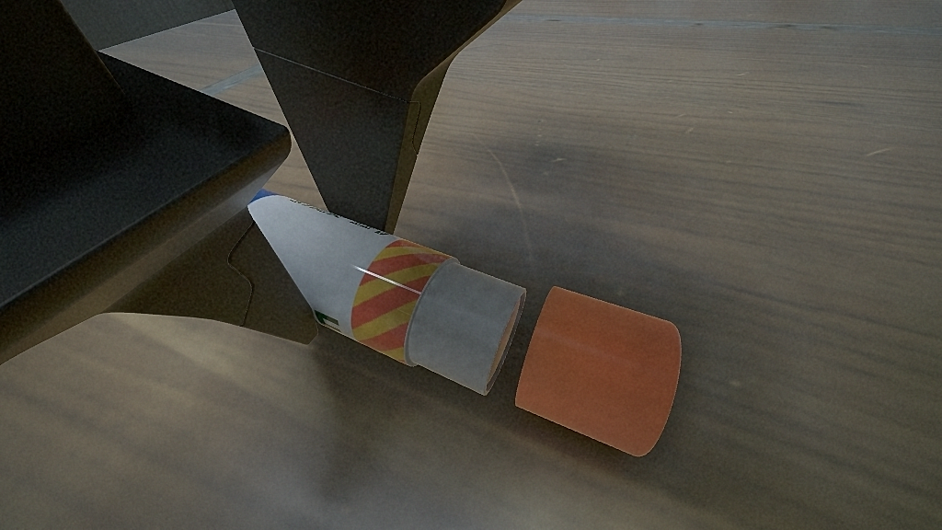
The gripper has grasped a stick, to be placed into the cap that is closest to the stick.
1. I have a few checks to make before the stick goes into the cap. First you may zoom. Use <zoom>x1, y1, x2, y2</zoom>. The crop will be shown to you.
<zoom>190, 130, 590, 530</zoom>
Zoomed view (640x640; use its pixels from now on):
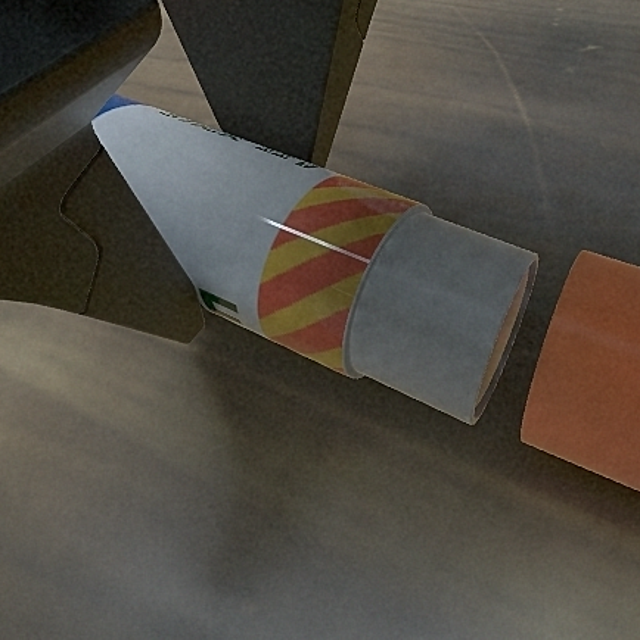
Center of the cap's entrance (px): (554, 343)
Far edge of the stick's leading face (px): (514, 339)
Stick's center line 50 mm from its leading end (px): (218, 218)
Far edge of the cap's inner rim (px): (561, 346)
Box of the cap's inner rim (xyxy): [523, 256, 582, 434]
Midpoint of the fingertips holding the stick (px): (237, 243)
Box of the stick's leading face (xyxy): [471, 254, 538, 425]
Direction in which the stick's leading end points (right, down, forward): [0.91, 0.33, -0.27]
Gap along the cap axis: 0.6 cm
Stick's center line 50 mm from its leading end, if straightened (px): (227, 234)
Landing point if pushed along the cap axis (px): (549, 353)

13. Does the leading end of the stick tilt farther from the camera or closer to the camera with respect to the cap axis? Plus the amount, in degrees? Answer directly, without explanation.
Farther, 4 deg

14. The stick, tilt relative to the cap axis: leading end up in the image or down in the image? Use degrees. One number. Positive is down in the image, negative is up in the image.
2

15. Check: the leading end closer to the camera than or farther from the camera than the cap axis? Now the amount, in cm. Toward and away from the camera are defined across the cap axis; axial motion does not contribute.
Closer, 0.3 cm
